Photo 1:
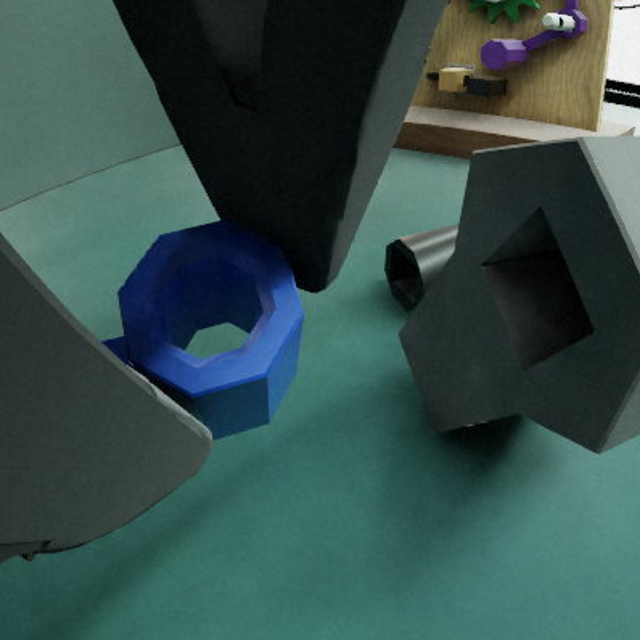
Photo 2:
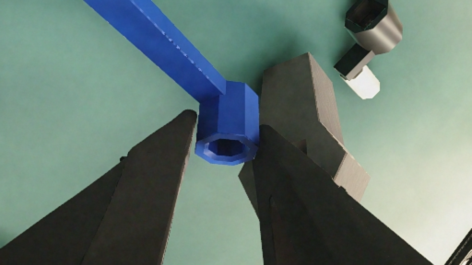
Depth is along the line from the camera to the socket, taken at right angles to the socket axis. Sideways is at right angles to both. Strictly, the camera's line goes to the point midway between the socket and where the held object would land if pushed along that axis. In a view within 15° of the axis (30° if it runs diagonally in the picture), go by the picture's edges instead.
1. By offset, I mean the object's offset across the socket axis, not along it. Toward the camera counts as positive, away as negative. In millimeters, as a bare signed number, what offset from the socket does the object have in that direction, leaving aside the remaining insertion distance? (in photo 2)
5

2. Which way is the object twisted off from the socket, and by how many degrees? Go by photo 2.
Counterclockwise, 5°

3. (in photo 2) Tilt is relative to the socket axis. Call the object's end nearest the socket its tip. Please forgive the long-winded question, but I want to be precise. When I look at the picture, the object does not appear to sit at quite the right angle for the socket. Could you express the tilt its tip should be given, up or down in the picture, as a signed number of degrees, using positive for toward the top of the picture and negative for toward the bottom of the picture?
+3°

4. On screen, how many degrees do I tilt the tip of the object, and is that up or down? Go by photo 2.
3°, up
